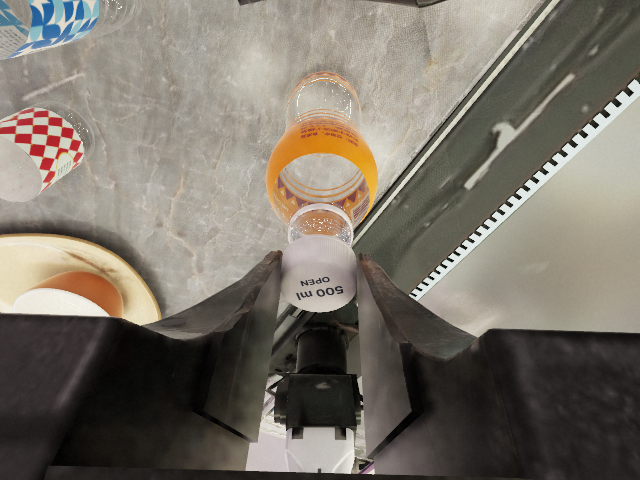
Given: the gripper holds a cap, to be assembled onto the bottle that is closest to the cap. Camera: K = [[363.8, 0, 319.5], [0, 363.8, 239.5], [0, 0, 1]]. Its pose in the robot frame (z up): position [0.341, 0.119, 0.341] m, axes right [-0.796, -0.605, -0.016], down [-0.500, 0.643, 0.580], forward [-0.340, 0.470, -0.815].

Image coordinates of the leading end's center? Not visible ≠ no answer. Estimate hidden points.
(319, 263)

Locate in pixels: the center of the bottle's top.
(319, 253)

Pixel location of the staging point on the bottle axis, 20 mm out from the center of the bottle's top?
(318, 286)

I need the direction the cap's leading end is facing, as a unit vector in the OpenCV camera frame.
[0.02, -0.64, 0.77]

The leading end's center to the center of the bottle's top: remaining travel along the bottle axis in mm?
7 mm

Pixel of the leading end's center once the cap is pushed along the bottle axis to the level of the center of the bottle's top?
(319, 253)

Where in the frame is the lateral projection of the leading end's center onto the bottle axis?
(318, 263)

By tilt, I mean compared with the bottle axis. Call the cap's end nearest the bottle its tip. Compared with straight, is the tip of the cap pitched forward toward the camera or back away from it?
The tip is pitched forward toward the camera.

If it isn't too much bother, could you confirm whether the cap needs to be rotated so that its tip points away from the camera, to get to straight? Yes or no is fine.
Yes

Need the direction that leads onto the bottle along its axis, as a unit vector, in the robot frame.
[0.00, 0.00, -1.00]

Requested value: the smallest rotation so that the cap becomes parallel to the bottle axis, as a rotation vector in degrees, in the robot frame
[4, 2, 0]

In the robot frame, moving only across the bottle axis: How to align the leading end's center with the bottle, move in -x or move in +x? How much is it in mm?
0 mm
